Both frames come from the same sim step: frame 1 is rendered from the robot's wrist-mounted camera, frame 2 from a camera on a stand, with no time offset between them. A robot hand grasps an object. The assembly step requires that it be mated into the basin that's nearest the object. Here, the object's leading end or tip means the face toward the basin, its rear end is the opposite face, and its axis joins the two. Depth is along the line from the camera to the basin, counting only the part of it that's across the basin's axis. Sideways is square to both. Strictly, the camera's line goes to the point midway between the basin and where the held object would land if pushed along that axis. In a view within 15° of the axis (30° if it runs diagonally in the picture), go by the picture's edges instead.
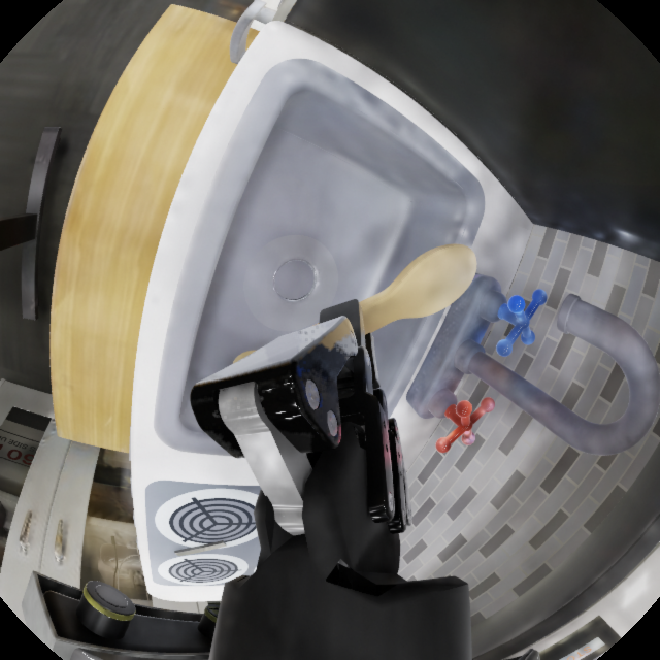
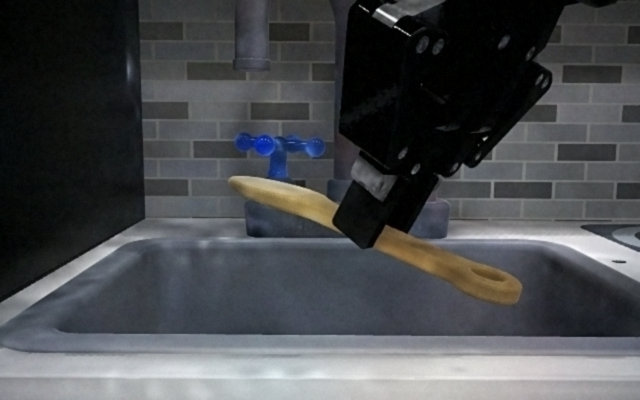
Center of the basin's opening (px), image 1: [338, 305]
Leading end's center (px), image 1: [356, 316]
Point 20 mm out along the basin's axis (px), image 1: [353, 317]
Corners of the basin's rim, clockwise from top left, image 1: [295, 73], [477, 200], [361, 446], [174, 435]
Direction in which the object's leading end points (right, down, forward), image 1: [-0.23, -0.57, 0.79]
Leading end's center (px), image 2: [353, 233]
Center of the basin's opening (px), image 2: [355, 276]
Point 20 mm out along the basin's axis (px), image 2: [356, 233]
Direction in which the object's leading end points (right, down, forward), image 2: [-0.24, 0.95, 0.21]
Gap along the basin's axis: 20 mm
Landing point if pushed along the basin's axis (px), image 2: [352, 275]
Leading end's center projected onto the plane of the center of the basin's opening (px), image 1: [341, 304]
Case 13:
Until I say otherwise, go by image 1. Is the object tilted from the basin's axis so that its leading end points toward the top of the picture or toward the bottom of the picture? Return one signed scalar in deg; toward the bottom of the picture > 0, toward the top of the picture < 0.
-14
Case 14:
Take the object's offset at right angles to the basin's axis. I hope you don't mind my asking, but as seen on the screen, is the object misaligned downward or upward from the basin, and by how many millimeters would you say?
Upward, 2 mm
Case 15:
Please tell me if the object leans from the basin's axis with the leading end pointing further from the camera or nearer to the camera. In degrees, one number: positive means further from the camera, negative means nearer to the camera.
+1
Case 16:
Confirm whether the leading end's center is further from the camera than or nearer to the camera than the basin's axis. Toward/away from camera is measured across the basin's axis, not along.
Further
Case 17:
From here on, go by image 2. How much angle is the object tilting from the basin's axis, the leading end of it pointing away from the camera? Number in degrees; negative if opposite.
+4
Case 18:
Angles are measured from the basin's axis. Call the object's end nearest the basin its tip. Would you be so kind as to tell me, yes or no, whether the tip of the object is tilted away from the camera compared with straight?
Yes
